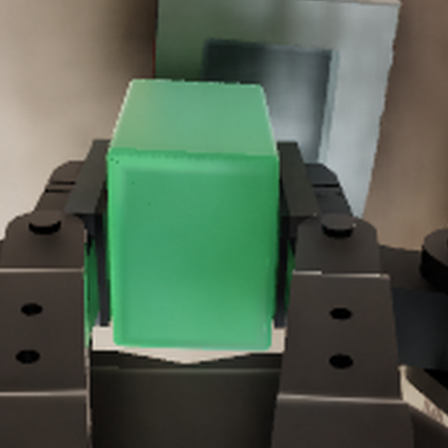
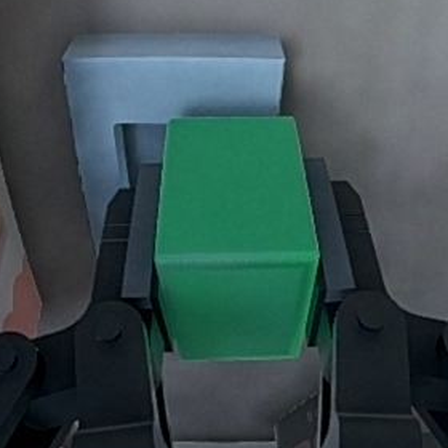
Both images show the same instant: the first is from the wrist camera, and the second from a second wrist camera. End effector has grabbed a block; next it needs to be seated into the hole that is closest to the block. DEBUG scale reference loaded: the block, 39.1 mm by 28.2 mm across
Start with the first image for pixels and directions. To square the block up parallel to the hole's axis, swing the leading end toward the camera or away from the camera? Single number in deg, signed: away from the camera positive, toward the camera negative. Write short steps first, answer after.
If it were straight, the block would be seen about 29° from end-on
It's seen about 24° from end-on
Its back end leans 29 - 24 = 5° toward the camera, so its leading end points away from the camera
=> -5
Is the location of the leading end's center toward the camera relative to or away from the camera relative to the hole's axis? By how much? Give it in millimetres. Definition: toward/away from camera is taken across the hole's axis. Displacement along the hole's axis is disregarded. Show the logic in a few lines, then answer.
The first image: leading end at (196, 166), hole at (265, 130)
The second image: leading end at (231, 178), hole at (175, 189)
Let g be the gap along the axis, d the offset away from the first image's camera, and s the offset to the right in the first image
s ≈ -15.0 mm
In the first image it looks 5.6 mm out along the axis: 0.45 g + 0.89 d + 0.09 s = 5.6
In the second image it looks -3.8 mm out along the axis: 0.63 g - 0.75 d + 0.17 s = -3.8
Solving: g = 4.6 mm, d = 5.5 mm
=> away, 5.5 mm
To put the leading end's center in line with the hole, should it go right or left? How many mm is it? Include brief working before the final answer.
Leading end at (196, 166), hole at (265, 130)
Gap along the axis ≈ 4.6 mm
Pushed straight in, it lands at (196, 155)
Its miss has a component of 69.1 px left
Scale that way ≈ 4.61 px/mm
Offset = 69.1 / 4.61 = 15.0 mm
=> right, 15.0 mm
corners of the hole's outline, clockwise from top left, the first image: (203, 37), (344, 48), (318, 212), (190, 204)
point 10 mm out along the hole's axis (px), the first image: (268, 152)
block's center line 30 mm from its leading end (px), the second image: (236, 278)
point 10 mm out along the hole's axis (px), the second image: (173, 214)
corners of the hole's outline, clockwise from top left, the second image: (113, 123), (235, 124), (229, 243), (127, 243)
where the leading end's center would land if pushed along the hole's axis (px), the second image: (231, 166)
